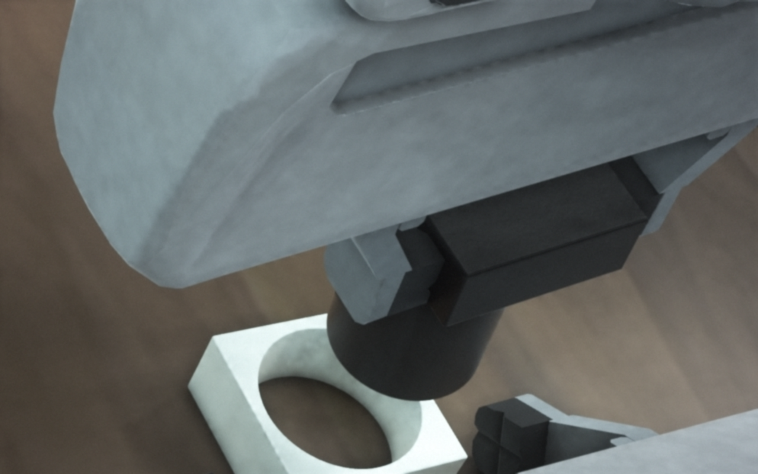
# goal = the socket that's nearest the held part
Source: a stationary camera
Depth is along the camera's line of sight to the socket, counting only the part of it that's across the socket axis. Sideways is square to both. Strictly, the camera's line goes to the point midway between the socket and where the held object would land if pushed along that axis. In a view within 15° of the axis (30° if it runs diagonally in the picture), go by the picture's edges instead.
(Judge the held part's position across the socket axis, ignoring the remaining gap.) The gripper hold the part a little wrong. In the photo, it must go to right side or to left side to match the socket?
Left side
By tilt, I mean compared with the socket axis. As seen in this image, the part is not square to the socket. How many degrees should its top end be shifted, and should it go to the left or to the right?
5 degrees, to the right
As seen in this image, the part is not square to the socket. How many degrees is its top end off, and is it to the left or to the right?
5 degrees, to the left
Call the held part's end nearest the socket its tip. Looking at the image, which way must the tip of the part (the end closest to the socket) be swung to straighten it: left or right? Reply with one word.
left
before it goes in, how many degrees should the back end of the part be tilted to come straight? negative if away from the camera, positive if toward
-7°
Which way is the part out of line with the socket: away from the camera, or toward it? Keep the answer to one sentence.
It is out of line toward the camera.
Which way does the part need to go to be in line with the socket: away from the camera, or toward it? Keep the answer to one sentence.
It needs to go away from the camera.
